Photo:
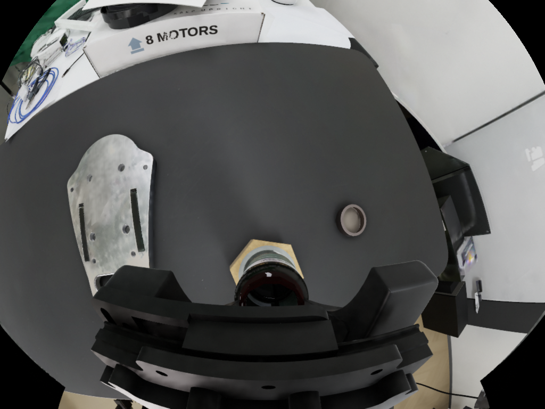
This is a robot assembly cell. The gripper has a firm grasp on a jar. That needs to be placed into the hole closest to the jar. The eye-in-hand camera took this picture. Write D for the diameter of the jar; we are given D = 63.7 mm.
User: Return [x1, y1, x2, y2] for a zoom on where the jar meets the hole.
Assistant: [210, 210, 330, 330]
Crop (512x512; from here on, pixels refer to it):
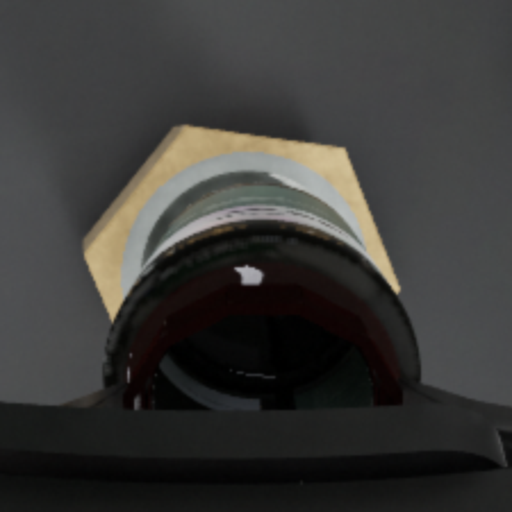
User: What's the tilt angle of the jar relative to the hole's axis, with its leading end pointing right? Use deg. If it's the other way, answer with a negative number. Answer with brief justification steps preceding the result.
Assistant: Leading end at [259, 286]
50 mm back along its center line: [260, 333]
If it were straight, that would be at [301, 319]
The difference has a component of 39.9 px left
At about 4.13 px/mm, that's 39.9 / 4.13 = 9.7 mm
Its back end leans asin(9.7 / 50) = 11° that way, so its leading end points right
Final answer: 11
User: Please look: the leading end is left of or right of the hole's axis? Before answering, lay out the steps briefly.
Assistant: Leading end at [259, 286], hole at [247, 275]
Gap along the axis ≈ 23.9 mm
Pushed straight in, it lands at [244, 274]
Its miss has a component of 3.6 px left
Scale that way ≈ 3.09 px/mm
Offset = 3.6 / 3.09 = 1.2 mm
Final answer: left
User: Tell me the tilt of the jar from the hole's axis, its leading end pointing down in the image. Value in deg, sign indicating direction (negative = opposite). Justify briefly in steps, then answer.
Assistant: Leading end at [259, 286]
50 mm back along its center line: [260, 333]
If it were straight, that would be at [301, 319]
The difference has a component of 12.2 px down in the image
At about 4.0 px/mm, that's 12.2 / 4.0 = 3.0 mm
Its back end leans asin(3.0 / 50) = 3° that way, so its leading end points up in the image
Final answer: -3
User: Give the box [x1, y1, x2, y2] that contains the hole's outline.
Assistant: [141, 171, 349, 376]
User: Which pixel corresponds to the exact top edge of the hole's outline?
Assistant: [247, 170]
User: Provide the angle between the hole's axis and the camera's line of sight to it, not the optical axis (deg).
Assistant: 14
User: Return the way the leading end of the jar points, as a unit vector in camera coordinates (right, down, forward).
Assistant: [-0.01, 0.12, 0.99]
